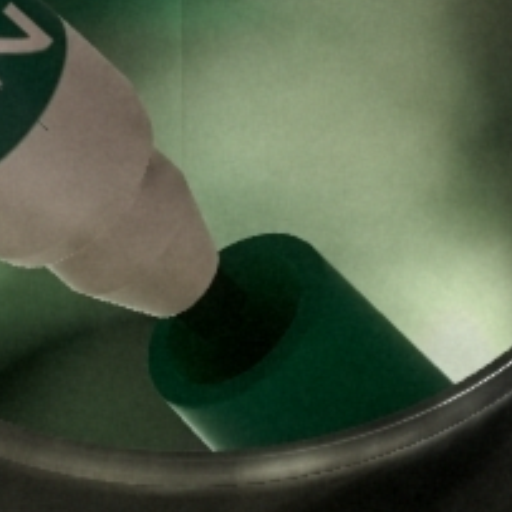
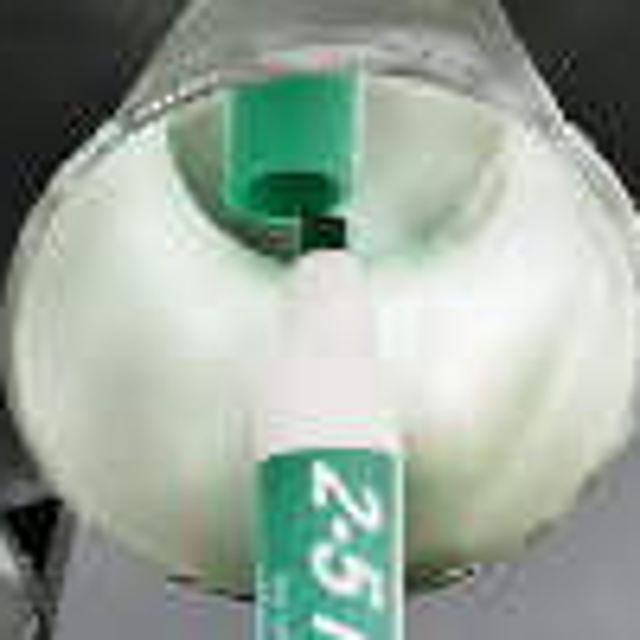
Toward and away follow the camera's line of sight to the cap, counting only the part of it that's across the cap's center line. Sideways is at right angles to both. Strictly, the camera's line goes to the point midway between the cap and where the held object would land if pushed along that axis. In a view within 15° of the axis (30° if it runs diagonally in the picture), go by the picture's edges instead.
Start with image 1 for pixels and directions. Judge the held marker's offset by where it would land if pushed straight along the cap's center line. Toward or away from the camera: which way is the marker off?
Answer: Toward the camera

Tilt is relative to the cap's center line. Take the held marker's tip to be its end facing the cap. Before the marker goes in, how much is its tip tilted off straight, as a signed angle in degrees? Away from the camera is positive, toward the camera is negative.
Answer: -2°

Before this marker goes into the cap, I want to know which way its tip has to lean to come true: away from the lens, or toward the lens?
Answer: Away from the lens

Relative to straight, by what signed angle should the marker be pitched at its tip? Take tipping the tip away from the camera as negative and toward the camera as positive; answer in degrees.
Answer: -2°

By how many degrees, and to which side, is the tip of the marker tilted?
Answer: 3° to the right
